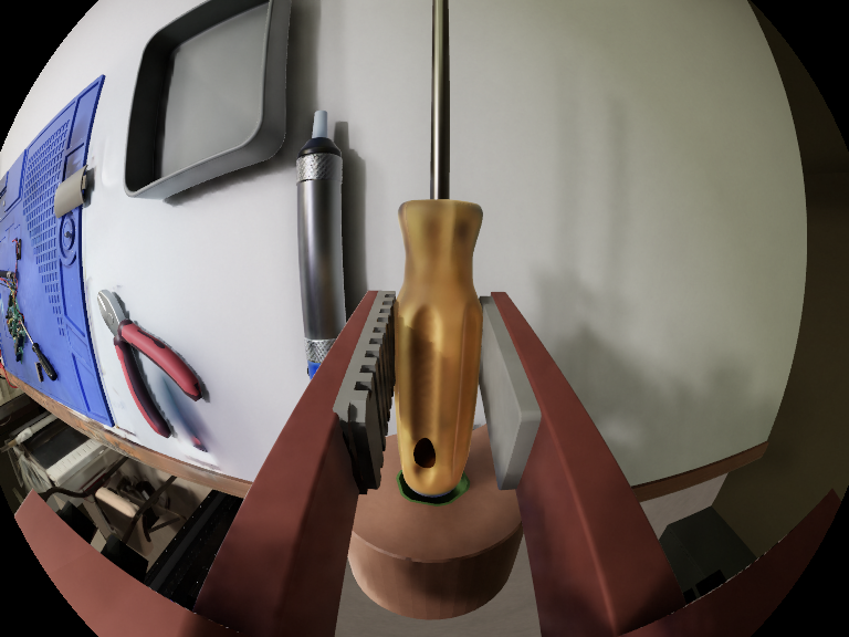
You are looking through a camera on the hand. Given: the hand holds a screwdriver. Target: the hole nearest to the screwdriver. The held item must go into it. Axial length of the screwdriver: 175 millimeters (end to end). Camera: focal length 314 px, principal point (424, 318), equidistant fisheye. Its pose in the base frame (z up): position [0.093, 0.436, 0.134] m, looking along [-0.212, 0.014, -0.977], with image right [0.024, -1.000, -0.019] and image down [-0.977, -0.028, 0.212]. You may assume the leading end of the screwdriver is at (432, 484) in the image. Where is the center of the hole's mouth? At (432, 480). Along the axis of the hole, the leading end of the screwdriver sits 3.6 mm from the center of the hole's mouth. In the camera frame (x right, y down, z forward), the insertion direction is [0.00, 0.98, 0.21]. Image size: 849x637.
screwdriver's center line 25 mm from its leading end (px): (434, 416)
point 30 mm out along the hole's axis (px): (433, 399)
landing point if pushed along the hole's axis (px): (432, 492)
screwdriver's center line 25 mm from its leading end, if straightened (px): (432, 414)
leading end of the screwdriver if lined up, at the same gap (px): (432, 472)
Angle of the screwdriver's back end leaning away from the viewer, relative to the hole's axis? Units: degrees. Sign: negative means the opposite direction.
-2.7
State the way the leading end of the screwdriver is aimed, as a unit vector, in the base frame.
[-1.00, -0.01, -0.05]
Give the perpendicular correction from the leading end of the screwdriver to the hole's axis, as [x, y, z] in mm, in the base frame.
[0.0, -0.3, -5.8]
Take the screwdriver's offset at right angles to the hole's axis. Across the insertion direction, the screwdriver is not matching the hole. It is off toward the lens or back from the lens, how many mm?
Toward the lens, 5.8 mm.
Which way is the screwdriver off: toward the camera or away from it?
Toward the camera, 5.8 mm.
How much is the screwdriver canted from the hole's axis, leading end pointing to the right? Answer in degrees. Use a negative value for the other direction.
-1.2
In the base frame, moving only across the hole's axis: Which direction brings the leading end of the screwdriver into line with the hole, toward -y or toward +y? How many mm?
0.3 mm -y
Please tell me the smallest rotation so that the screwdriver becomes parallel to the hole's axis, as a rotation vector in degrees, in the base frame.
[0, 3, 1]
